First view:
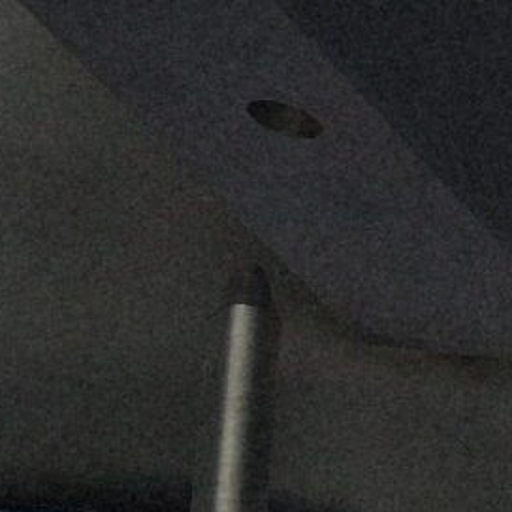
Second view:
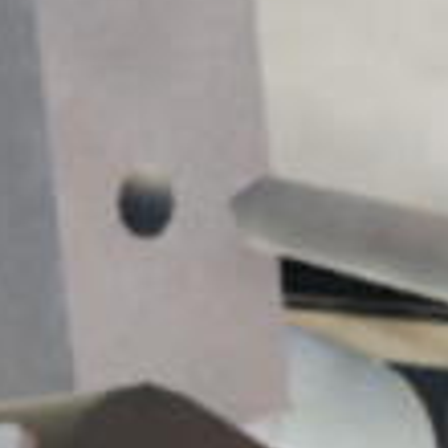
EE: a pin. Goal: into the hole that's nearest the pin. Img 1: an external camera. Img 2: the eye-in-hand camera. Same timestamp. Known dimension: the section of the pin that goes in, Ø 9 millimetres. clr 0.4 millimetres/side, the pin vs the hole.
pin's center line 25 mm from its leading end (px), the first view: [234, 448]
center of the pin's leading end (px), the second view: [239, 205]
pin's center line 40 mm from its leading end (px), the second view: [408, 247]
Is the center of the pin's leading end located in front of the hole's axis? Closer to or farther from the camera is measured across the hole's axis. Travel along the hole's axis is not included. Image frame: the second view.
yes
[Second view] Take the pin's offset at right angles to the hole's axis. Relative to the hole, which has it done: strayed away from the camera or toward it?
toward
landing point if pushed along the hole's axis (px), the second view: [134, 202]
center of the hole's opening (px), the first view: [284, 119]
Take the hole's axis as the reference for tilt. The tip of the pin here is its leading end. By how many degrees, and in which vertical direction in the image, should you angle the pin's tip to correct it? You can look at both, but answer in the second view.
6° down
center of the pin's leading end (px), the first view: [249, 269]
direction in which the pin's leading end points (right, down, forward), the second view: [-0.43, -0.21, 0.88]
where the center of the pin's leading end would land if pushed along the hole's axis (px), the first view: [300, 121]
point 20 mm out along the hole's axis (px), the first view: [235, 264]
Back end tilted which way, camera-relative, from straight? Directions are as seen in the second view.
Toward the camera.
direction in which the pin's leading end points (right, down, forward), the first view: [0.08, -0.85, 0.52]
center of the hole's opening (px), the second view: [146, 202]
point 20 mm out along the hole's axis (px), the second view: [249, 205]
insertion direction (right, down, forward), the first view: [0.31, -0.89, 0.34]
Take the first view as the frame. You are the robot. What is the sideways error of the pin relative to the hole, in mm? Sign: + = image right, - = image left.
+1.9 mm
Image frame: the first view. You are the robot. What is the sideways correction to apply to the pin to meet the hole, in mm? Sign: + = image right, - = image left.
-1.9 mm
